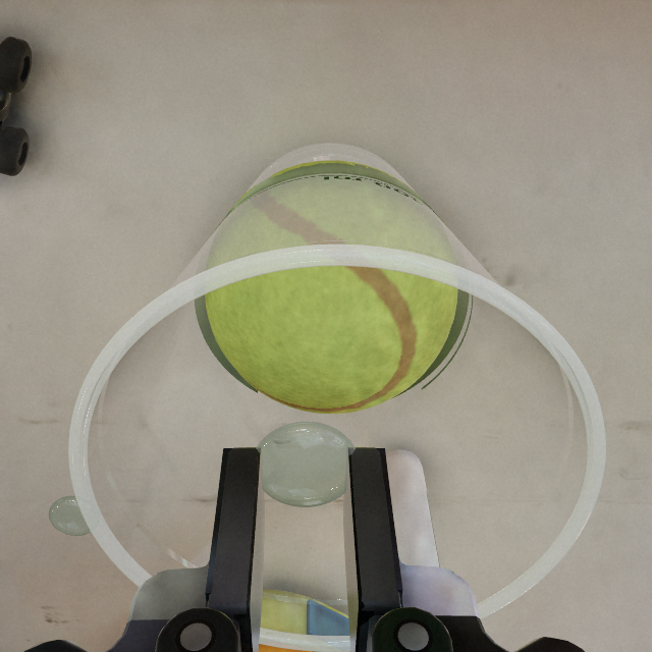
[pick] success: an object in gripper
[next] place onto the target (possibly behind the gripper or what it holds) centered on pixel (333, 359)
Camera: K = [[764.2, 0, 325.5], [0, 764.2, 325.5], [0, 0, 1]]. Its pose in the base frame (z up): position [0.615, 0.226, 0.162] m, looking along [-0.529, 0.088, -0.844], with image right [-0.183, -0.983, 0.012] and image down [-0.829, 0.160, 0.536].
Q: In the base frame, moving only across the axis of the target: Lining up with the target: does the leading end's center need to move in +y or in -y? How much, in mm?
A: -y, 6.8 mm

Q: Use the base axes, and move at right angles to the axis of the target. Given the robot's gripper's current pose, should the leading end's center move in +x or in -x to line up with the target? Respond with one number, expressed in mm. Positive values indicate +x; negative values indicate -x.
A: 4.0

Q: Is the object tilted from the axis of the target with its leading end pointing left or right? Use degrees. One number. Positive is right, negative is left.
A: -0.7

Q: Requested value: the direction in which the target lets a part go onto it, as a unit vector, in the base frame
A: [0.00, 0.00, -1.00]

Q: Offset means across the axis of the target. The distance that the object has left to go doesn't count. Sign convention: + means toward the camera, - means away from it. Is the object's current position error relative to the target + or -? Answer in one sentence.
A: The error is -.

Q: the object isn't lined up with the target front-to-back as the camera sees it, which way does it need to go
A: forward, toward the camera

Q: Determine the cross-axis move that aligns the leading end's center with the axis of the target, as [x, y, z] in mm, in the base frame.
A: [4.0, -6.8, 0.0]

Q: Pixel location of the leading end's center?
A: (305, 454)

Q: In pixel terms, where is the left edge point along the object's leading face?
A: (255, 455)

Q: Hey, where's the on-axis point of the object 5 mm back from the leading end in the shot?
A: (305, 472)

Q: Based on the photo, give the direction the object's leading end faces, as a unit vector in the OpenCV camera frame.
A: [-0.02, -0.56, 0.83]

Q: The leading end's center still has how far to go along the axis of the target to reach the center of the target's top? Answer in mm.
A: 25.4 mm

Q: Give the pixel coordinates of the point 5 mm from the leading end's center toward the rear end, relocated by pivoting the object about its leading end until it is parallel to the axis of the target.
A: (305, 472)

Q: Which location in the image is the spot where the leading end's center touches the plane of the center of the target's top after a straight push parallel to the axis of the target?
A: (306, 378)
